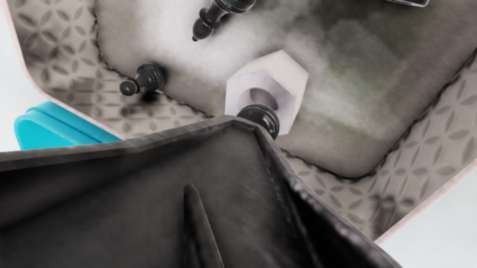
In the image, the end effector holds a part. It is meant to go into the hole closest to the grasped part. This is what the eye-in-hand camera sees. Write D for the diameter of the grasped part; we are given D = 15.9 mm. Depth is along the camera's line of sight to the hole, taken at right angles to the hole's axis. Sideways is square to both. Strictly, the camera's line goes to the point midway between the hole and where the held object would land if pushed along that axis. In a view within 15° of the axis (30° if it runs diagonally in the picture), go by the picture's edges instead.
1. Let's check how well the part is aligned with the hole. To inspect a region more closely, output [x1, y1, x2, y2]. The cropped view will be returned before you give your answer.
[210, 70, 330, 190]
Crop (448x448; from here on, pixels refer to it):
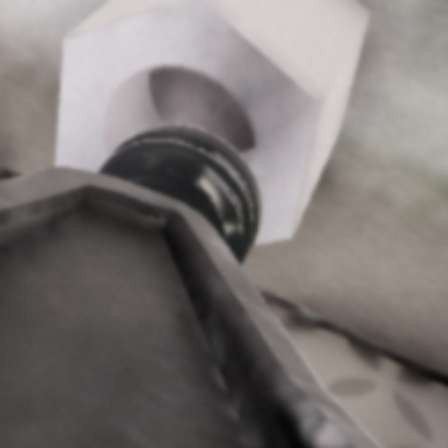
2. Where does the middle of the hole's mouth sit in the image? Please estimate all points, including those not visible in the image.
(177,140)
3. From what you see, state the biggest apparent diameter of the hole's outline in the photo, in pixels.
160
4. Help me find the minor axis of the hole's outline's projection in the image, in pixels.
137
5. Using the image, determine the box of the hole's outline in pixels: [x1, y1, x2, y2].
[103, 65, 255, 211]
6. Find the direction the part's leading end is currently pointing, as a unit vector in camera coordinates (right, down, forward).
[0.38, -0.50, 0.78]
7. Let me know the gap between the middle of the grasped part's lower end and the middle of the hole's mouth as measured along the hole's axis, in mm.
11.1
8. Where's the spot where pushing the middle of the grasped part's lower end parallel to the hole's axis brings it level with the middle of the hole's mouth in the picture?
(215,148)
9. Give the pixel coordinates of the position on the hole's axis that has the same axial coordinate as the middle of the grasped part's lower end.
(141,188)
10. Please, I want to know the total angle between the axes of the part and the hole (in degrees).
0
